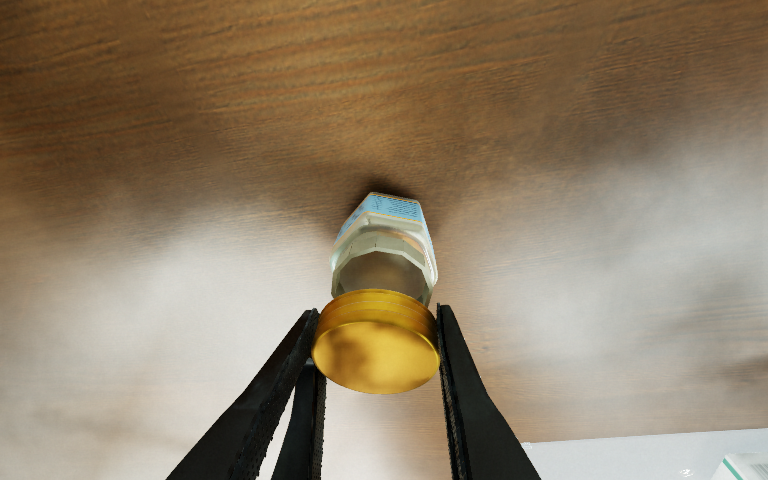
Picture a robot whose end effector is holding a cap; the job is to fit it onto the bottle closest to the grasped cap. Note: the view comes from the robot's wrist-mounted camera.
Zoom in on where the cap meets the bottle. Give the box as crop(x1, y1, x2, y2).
crop(300, 240, 490, 430)
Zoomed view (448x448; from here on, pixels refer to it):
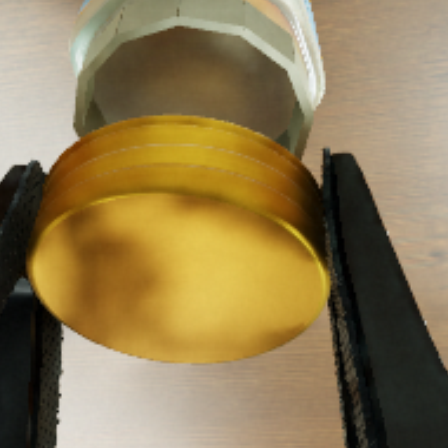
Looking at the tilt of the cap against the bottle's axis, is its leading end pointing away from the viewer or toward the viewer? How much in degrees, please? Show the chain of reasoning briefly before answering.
If it were straight, the cap would be seen about 46° from end-on
It's seen about 53° from end-on
Its tail end leans 53 - 46 = 7° away from the viewer, so its leading end points toward the viewer
So: 7° toward
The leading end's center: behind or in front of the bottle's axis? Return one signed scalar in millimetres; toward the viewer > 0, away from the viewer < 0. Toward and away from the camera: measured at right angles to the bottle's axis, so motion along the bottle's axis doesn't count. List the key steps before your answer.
Leading end at [183, 215], bottle at [191, 122]
Gap along the axis ≈ 6.9 mm
Pushed straight on, it lands at [186, 182]
Its miss has a component of 60.3 px away from the viewer
Scale that way ≈ 5.18 px/mm
Offset = 60.3 / 5.18 = 11.6 mm
So: -11.6
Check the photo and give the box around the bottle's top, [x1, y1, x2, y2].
[73, 17, 313, 210]
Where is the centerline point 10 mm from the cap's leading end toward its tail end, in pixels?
[177, 278]
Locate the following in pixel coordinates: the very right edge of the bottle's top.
[311, 134]
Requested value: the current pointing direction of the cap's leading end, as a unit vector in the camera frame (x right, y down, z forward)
[0.06, -0.56, 0.82]
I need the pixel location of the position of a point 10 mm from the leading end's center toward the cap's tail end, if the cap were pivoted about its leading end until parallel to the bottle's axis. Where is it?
[177, 273]
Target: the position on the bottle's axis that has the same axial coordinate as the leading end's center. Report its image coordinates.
[188, 153]
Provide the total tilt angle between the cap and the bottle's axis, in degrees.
7
